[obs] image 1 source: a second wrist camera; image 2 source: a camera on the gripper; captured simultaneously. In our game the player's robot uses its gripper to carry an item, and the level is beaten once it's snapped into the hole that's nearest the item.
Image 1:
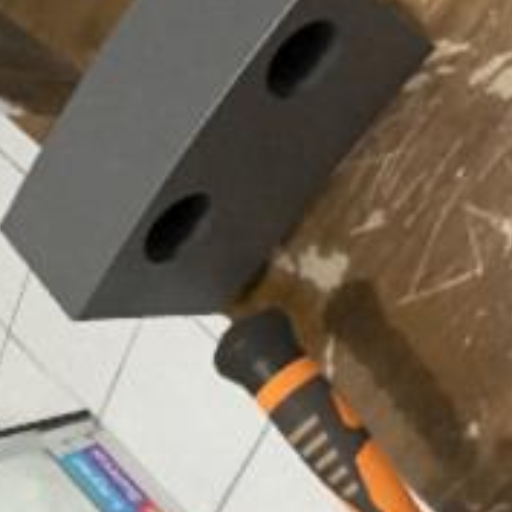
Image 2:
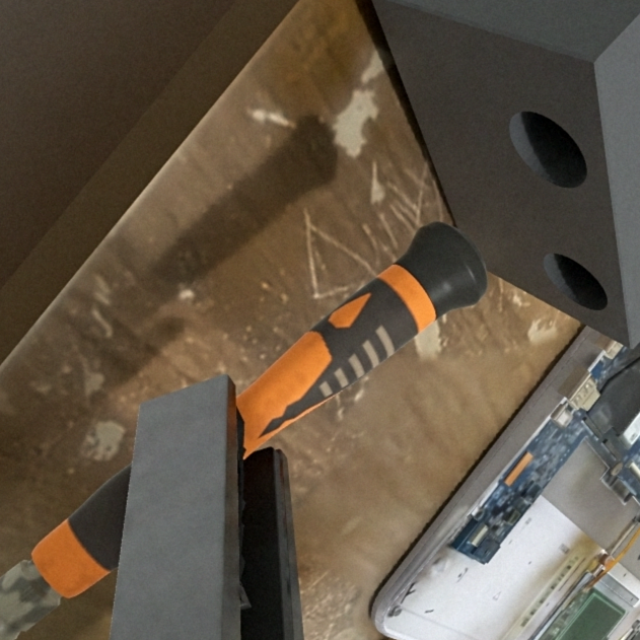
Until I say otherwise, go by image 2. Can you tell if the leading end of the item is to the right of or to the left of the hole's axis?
right

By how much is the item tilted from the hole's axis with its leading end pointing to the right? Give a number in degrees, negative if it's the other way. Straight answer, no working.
9

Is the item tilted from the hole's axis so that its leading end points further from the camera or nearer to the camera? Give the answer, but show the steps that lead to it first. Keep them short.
If it were straight, the item would be seen about 69° from end-on
It's seen about 68° from end-on
Its rear end leans 69 - 68 = 1° nearer to the camera, so its leading end points further from the camera
=> further

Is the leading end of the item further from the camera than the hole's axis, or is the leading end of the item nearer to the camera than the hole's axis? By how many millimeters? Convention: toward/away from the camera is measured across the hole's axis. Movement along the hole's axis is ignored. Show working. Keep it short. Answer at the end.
Image 2: leading end at (471, 248), hole at (547, 150)
Image 1: leading end at (236, 322), hole at (180, 228)
Let g be the gap along the axis, d the offset away from image 2's camera, and s the offset to the right in image 2
s ≈ 2.5 mm
In image 2 it looks 23.8 mm out along the axis: 0.88 g + 0.47 d = 23.8
In image 1 it looks -5.2 mm across the axis (right is positive): 0.97 d + 0.24 s = -5.2
Solving: g = 30.2 mm, d = -6.0 mm
=> 6.0 mm nearer
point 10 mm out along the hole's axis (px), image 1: (205, 254)
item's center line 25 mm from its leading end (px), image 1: (306, 409)
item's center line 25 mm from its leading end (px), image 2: (381, 317)
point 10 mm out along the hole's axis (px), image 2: (517, 182)
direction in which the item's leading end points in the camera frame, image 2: [0.79, -0.62, 0.06]
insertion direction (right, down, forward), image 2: [0.69, -0.73, 0.03]
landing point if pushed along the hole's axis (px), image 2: (565, 148)
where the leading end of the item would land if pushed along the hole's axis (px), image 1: (158, 238)
